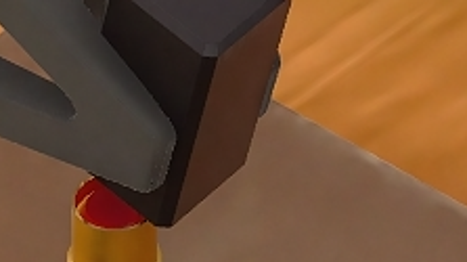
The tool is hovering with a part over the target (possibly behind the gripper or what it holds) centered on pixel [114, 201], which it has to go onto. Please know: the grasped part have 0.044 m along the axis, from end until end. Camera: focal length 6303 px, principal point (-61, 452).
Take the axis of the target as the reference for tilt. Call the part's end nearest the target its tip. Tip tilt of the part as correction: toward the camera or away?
As correction, the tip should be tilted 10° toward the camera.
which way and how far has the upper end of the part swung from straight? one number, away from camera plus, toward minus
-10°
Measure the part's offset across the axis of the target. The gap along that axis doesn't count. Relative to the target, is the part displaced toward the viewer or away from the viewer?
Away from the viewer
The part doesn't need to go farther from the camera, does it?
No, it doesn't.
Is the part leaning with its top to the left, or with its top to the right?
Top to the right
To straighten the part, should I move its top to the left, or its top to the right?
Top to the left
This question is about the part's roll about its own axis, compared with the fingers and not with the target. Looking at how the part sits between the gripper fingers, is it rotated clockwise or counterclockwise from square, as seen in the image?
Counterclockwise
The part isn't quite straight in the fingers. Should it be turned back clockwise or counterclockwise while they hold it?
It should be turned back clockwise, 5 degrees.
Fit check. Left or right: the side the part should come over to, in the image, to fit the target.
Left
